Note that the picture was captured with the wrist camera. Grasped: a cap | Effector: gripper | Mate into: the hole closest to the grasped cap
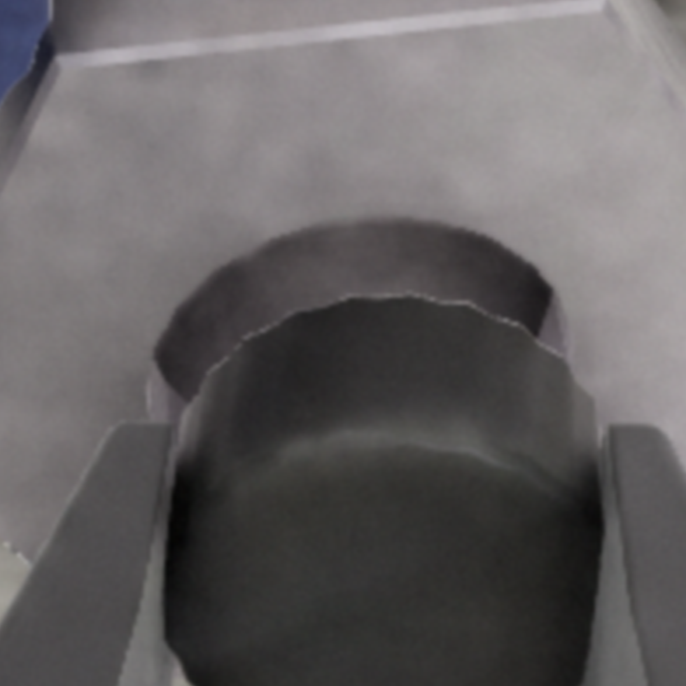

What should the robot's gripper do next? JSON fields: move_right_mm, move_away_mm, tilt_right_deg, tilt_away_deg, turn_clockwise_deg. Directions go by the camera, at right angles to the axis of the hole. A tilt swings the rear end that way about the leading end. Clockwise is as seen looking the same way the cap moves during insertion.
{"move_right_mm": -1.0, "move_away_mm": 4.6, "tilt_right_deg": 7, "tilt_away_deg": 7, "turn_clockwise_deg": 0}
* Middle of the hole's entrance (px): [362, 383]
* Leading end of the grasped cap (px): [391, 462]
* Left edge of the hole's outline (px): [147, 418]
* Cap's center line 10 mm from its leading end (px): [388, 577]
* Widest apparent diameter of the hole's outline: 432 px
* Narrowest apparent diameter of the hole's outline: 310 px
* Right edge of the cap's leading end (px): [609, 442]
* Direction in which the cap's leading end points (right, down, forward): [0.00, -0.62, 0.78]
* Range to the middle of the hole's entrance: 15.0 cm
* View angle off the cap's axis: 39 deg
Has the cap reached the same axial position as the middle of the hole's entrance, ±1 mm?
No
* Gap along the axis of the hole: 1.19 cm
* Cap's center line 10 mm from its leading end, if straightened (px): [412, 589]
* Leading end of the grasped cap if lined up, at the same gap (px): [384, 519]
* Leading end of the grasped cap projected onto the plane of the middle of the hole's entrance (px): [368, 326]
